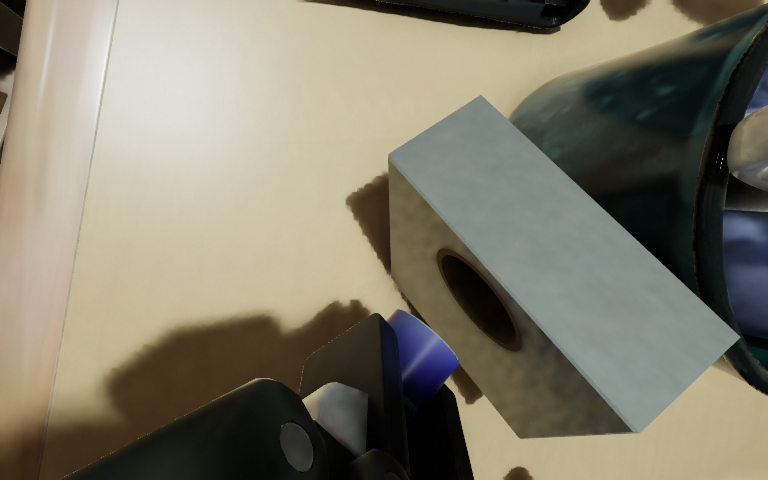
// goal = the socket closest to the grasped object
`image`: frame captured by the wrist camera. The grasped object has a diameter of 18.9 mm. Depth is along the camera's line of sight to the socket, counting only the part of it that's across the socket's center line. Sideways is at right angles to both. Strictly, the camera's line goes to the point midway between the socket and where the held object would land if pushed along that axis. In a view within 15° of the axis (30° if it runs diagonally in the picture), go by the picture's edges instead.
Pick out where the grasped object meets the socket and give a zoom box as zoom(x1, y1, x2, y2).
zoom(350, 180, 580, 410)
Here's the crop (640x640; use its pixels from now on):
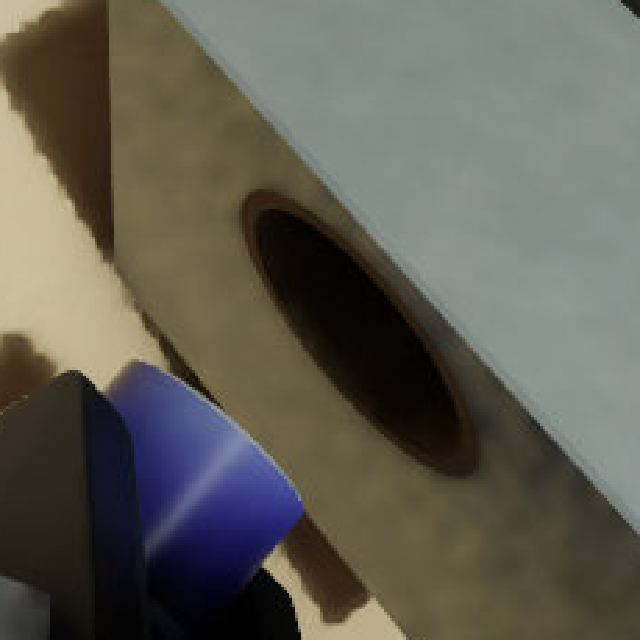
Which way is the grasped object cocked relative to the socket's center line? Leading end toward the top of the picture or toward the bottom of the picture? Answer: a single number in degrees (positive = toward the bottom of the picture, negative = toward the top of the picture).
-12
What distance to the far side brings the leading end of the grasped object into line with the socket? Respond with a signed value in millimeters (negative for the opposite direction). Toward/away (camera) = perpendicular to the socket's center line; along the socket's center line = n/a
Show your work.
Leading end at (216, 432), socket at (351, 333)
Gap along the axis ≈ 12.5 mm
Pushed straight in, it lands at (330, 344)
Its miss has a component of 23.5 px to the far side
Scale that way ≈ 3.55 px/mm
Offset = 23.5 / 3.55 = 6.6 mm
Final answer: -6.6
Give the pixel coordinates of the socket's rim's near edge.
(392, 302)
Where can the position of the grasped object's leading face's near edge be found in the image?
(234, 417)
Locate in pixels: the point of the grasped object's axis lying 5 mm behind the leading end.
(177, 478)
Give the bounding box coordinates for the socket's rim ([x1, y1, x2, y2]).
[254, 209, 460, 457]
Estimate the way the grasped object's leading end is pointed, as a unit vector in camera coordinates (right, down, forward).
[0.66, -0.70, 0.28]
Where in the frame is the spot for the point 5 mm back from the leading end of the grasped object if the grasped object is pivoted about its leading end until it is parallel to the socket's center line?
(168, 469)
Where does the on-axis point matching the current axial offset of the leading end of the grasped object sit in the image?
(230, 426)
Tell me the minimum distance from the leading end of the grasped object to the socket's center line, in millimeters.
6.6 mm
